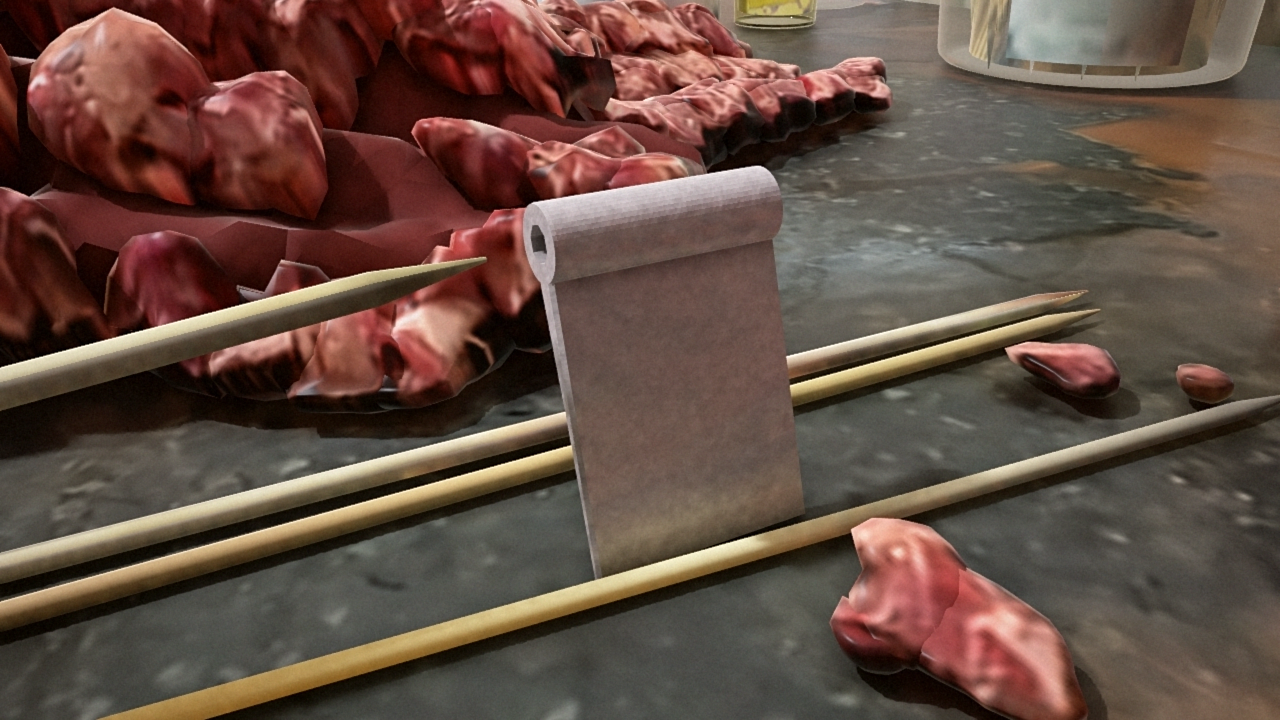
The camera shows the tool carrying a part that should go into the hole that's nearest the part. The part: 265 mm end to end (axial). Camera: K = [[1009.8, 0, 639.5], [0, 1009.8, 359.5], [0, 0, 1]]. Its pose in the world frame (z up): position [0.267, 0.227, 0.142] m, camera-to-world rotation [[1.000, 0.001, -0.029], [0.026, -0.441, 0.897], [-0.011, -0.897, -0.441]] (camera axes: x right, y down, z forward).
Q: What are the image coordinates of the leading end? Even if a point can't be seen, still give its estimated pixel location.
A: [486, 259]
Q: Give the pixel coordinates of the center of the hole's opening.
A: [538, 244]
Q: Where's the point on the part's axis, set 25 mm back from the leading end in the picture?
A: [305, 307]
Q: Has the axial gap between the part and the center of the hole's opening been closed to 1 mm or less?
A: No
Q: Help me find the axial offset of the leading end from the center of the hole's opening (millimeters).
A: 7
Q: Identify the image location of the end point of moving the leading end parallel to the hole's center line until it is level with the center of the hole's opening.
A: [535, 250]
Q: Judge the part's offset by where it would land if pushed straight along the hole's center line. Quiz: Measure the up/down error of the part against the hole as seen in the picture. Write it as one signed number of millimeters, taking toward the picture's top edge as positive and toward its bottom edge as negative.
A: -1 mm
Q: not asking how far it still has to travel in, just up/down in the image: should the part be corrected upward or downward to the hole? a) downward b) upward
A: b
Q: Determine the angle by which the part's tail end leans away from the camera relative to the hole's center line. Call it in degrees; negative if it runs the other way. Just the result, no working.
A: 1
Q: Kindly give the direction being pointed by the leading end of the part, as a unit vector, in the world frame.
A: [0.86, 0.50, 0.08]
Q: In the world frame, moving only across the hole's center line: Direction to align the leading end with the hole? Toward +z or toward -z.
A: +z
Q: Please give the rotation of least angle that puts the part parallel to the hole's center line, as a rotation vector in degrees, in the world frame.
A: [-2, 4, 0]
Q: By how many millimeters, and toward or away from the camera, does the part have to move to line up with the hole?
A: 2 mm toward the camera.
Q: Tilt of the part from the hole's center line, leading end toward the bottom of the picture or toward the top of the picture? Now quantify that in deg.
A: 4 degrees up
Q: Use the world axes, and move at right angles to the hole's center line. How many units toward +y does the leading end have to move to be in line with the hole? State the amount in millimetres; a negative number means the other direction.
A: -1
